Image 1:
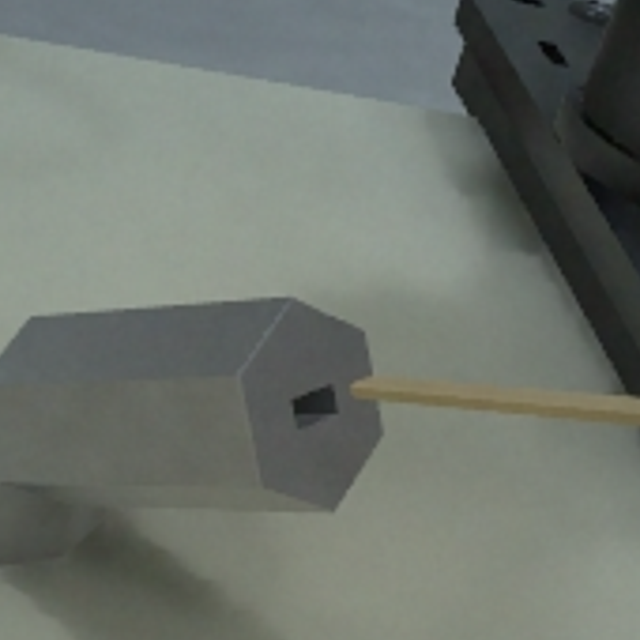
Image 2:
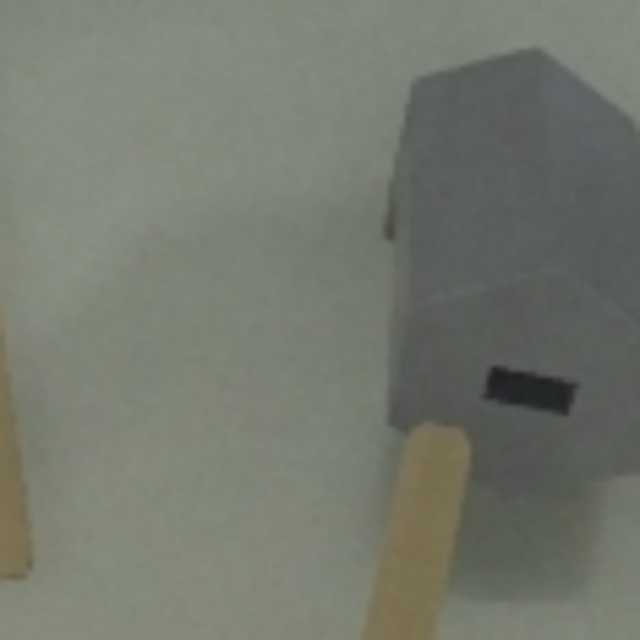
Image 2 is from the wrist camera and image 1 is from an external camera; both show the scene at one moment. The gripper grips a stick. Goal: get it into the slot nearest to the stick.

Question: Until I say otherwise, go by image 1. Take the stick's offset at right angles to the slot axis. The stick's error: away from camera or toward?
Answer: Toward the camera.
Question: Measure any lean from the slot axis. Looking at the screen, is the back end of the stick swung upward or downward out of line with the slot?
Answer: downward
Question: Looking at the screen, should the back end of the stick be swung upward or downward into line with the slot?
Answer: upward
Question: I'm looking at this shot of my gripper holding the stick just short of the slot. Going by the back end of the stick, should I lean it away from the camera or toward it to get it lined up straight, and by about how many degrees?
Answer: Away from the camera, 5°
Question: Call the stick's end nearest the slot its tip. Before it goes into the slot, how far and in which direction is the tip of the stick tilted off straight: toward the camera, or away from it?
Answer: 5° away from the camera
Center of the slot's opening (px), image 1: (315, 406)
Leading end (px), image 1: (359, 386)
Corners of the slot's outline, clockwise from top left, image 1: (291, 399), (332, 383), (338, 413), (297, 430)
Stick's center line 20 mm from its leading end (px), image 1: (482, 397)
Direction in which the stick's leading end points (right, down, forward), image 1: [-0.68, -0.14, 0.72]
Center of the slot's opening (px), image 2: (530, 390)
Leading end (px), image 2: (442, 431)
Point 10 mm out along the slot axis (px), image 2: (532, 449)
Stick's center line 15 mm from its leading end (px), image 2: (419, 538)
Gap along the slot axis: 16.3 mm
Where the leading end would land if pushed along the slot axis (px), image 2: (443, 335)
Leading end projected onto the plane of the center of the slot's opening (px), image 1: (262, 389)
